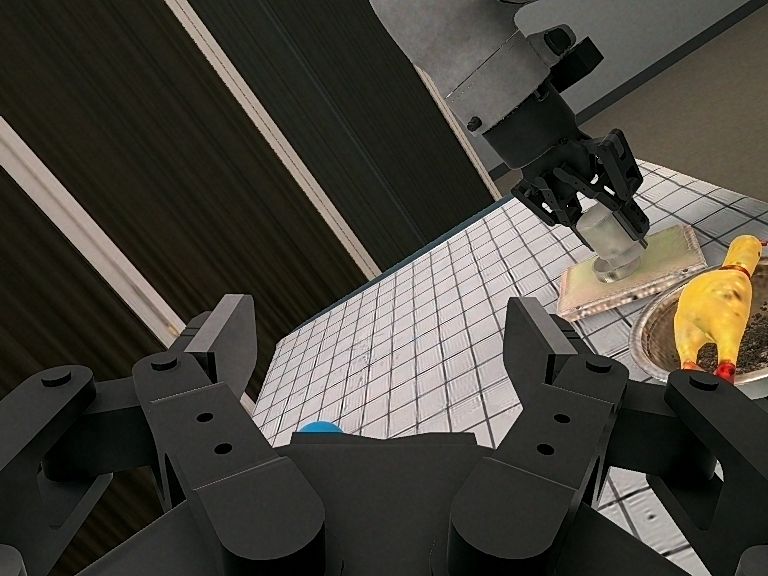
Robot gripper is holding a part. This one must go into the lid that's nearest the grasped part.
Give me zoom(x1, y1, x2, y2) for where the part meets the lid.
zoom(560, 170, 710, 320)
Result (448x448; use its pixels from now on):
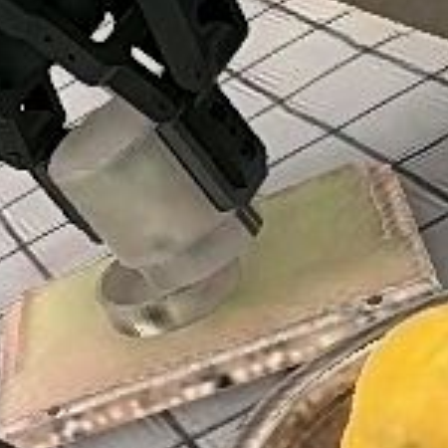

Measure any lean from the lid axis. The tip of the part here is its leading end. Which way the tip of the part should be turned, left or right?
It should be turned to the left.

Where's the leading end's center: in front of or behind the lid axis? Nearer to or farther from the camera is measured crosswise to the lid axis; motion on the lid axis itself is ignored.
In front

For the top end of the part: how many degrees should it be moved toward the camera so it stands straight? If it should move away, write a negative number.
+2.8°

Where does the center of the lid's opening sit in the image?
(160, 266)

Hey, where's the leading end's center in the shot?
(205, 246)

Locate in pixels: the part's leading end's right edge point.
(262, 208)

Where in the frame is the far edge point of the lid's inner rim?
(147, 241)

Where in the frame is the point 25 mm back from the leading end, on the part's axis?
(160, 191)

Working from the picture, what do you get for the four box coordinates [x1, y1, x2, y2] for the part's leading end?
[148, 203, 263, 289]

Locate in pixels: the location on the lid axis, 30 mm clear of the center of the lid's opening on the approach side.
(121, 196)

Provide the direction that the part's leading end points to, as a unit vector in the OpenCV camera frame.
[0.68, 0.71, 0.19]

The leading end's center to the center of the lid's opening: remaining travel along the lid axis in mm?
5.2 mm

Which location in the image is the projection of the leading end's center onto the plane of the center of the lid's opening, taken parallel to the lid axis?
(211, 258)

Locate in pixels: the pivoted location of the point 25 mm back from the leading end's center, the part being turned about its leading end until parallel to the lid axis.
(172, 186)
